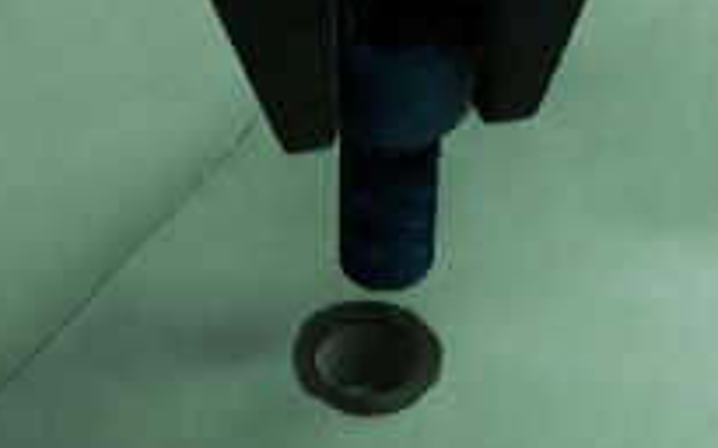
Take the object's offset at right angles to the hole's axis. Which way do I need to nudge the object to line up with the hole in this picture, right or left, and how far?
Left, 1.5 mm
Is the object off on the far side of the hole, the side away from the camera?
Yes
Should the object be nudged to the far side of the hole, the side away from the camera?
No
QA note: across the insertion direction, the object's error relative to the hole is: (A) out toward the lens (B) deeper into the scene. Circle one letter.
B
